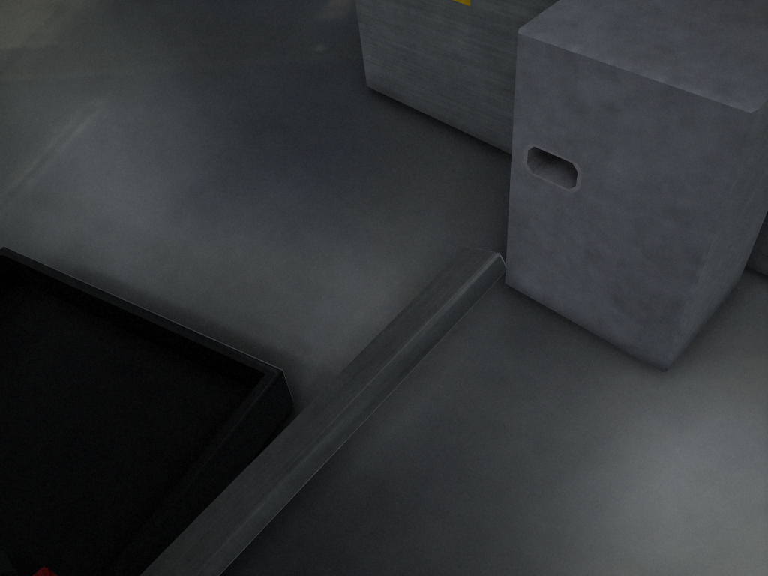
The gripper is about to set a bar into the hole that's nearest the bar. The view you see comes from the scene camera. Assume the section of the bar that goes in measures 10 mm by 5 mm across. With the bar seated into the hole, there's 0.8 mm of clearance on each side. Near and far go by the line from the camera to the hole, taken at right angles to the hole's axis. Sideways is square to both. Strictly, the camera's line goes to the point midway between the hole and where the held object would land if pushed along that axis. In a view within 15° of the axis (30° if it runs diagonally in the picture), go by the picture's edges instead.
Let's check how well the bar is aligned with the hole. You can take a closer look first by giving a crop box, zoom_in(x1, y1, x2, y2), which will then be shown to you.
zoom_in(290, 0, 660, 370)
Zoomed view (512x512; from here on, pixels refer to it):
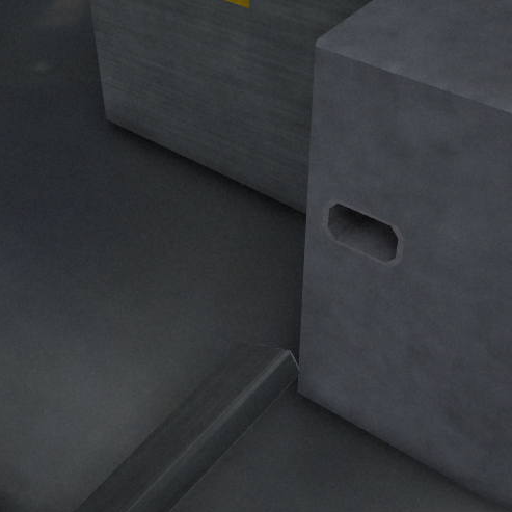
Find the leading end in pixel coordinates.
[274, 353]
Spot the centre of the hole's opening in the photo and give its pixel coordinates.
[362, 232]
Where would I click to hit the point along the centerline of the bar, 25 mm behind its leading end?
[149, 482]
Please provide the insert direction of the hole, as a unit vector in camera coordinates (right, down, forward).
[0.68, -0.58, 0.44]
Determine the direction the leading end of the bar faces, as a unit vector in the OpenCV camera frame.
[0.67, -0.66, 0.34]
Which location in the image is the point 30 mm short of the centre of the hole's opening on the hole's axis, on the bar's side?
[228, 350]
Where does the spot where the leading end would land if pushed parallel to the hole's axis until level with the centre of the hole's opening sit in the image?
[376, 260]
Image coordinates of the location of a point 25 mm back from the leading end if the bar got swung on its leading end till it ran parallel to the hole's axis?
[148, 469]
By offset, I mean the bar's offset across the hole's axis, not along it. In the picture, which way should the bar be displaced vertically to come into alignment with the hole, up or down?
Up
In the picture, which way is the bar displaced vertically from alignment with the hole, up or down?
Down
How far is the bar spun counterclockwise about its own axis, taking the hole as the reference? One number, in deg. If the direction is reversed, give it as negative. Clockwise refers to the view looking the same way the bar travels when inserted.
+25
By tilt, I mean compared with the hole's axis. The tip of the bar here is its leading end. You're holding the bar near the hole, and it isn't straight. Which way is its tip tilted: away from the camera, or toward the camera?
toward
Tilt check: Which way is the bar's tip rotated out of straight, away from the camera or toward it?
The tip is rotated 6° toward the camera.
